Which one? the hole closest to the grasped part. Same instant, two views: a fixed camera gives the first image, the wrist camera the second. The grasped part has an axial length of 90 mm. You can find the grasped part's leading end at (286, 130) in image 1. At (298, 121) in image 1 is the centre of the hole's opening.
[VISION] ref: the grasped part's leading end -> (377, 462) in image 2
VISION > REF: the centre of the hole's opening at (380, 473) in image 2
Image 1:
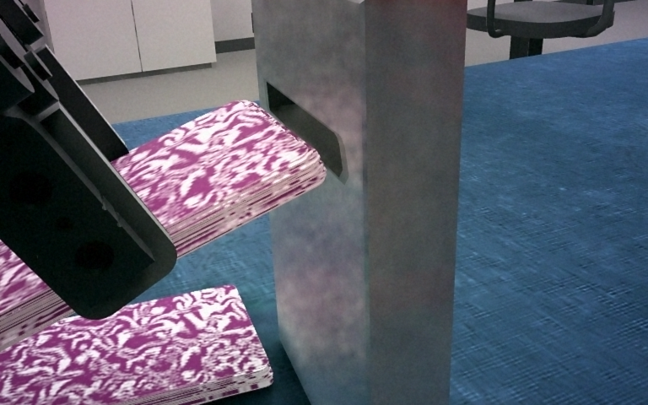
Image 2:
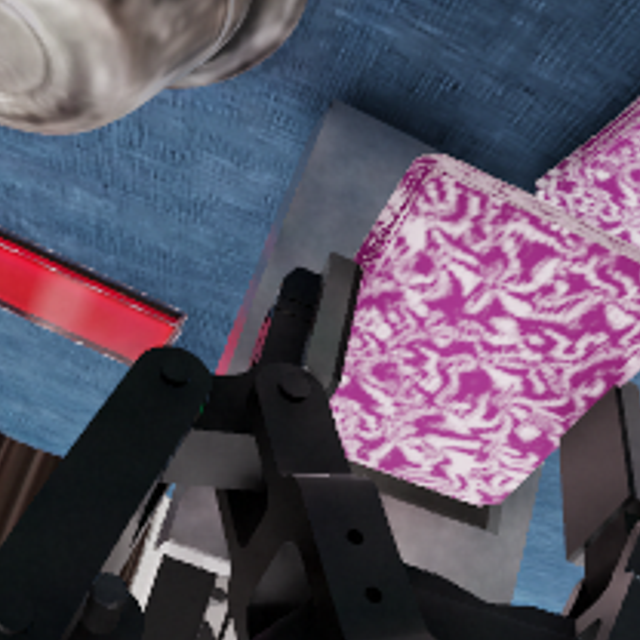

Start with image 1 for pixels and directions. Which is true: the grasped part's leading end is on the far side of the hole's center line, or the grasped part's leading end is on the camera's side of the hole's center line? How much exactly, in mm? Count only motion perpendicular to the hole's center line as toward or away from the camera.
Camera's side, 2.5 mm
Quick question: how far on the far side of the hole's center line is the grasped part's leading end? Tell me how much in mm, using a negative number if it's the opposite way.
-2.5
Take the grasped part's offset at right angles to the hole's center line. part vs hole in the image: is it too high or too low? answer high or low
low
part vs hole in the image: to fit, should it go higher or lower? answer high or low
high
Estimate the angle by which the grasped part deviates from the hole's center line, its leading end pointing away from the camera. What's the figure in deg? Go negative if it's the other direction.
-2
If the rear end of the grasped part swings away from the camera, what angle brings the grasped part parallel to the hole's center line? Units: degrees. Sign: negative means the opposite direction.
-2
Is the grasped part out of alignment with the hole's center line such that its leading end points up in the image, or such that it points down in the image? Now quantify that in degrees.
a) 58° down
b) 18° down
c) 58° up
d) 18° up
d
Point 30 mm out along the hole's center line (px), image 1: (181, 137)
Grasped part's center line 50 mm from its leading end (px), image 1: (100, 222)
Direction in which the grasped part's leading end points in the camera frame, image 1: [0.87, -0.46, 0.20]
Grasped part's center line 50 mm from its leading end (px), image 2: (473, 347)
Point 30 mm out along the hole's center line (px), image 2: (433, 450)
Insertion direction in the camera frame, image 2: [-0.44, 0.27, 0.86]
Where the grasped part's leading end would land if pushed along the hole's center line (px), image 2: (371, 465)
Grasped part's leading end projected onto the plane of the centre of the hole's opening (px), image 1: (302, 128)
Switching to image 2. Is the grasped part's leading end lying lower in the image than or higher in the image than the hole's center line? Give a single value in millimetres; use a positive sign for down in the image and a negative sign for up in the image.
-2.9
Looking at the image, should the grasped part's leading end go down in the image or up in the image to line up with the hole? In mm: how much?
Down, 2.9 mm
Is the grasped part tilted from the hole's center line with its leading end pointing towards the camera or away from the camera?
Towards
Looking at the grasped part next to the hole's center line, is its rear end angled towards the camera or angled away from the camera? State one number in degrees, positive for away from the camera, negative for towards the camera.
10
